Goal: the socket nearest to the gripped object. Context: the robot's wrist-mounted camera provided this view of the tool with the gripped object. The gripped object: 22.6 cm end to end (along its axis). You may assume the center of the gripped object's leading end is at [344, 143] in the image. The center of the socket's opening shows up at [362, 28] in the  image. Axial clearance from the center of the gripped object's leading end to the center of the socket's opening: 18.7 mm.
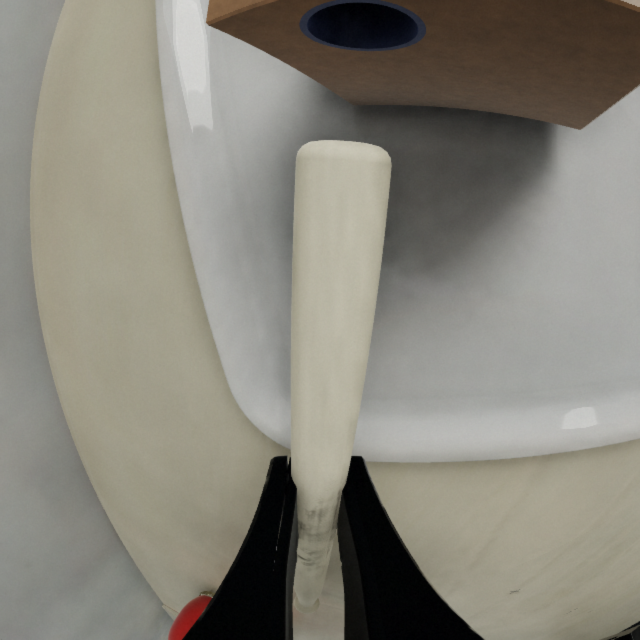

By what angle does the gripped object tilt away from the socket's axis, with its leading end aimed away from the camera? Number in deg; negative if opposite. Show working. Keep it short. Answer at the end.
If it were straight, the gripped object would be seen about 81° from end-on
It's seen about 86° from end-on
Its tail end leans 86 - 81 = 5° farther from the camera, so its leading end points closer to the camera
Answer: -5
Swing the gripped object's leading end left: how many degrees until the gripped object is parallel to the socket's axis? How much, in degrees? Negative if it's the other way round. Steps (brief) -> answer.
Leading end at [344, 143]
50 mm back along its center line: [325, 407]
If it were straight, that would be at [326, 419]
The difference has a component of 3.0 px left
At about 4.92 px/mm, that's 3.0 / 4.92 = 0.6 mm
Its tail end leans asin(0.6 / 50) = 1° that way, so its leading end points right
Answer: +1
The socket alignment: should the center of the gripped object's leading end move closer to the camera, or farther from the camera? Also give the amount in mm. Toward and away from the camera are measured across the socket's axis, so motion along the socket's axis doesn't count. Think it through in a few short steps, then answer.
Leading end at [344, 143], socket at [362, 28]
Gap along the axis ≈ 18.7 mm
Pushed straight in, it lands at [349, 35]
Its miss has a component of 7.9 px farther from the camera
Scale that way ≈ 2.77 px/mm
Offset = 7.9 / 2.77 = 2.9 mm
Answer: 2.9 mm closer
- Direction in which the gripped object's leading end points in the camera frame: [0.05, -0.89, -0.45]
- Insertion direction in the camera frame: [0.05, -0.92, -0.38]
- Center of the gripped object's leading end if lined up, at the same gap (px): [357, 140]
